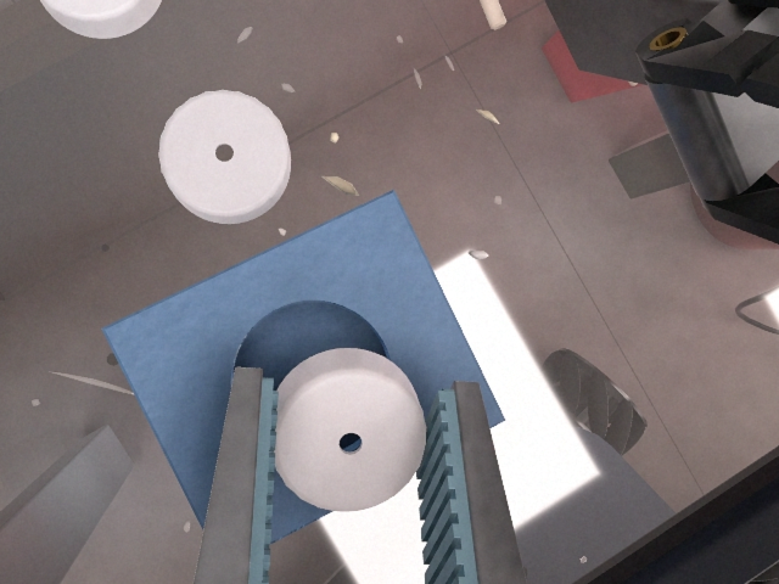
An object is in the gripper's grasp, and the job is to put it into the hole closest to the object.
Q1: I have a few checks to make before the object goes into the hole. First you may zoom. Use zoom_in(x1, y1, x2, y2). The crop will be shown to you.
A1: zoom_in(140, 130, 540, 530)
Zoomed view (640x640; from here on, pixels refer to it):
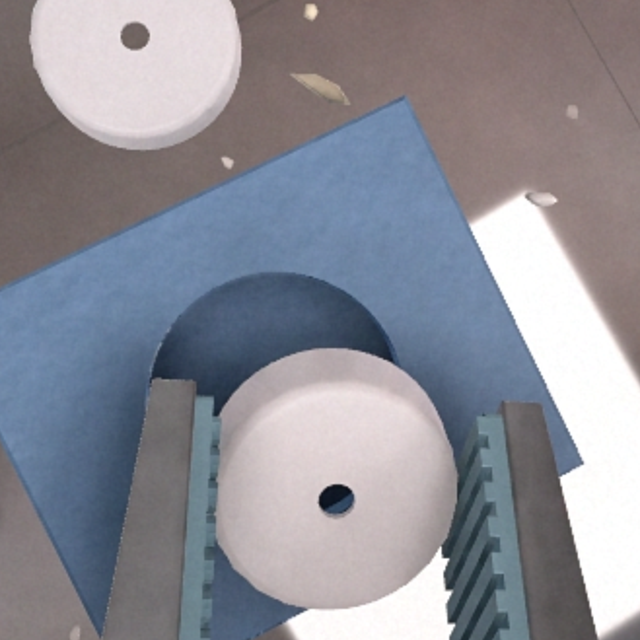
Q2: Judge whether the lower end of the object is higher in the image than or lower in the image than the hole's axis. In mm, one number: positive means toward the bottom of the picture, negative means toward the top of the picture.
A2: 6.8
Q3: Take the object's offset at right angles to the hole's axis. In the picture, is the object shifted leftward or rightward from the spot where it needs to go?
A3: It's shifted rightward.
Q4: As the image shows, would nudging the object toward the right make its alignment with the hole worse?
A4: Yes
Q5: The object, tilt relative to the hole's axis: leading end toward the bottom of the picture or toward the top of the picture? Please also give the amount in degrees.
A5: 14° up
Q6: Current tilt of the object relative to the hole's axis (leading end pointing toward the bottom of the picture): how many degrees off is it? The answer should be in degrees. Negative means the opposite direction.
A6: -14
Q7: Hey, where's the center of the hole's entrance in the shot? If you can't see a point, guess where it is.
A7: (276, 401)
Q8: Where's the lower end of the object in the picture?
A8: (328, 463)
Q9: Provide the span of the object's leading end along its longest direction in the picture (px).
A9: 242
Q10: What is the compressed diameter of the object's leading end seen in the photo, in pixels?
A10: 222
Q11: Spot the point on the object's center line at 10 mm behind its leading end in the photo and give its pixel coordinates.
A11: (335, 496)
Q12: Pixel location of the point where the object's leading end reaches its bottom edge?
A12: (325, 573)
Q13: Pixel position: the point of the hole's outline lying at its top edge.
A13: (277, 271)
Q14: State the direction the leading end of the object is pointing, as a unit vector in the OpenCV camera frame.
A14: [-0.14, -0.23, 0.96]
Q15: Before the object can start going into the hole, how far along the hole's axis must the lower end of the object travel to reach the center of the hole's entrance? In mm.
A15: Can't tell exactly when looking along the axis: probably 0 to 16 mm. A look from the side would help.
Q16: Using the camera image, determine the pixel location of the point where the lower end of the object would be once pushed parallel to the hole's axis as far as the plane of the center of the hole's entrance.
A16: (322, 451)
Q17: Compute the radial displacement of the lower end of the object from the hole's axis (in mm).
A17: 9.2
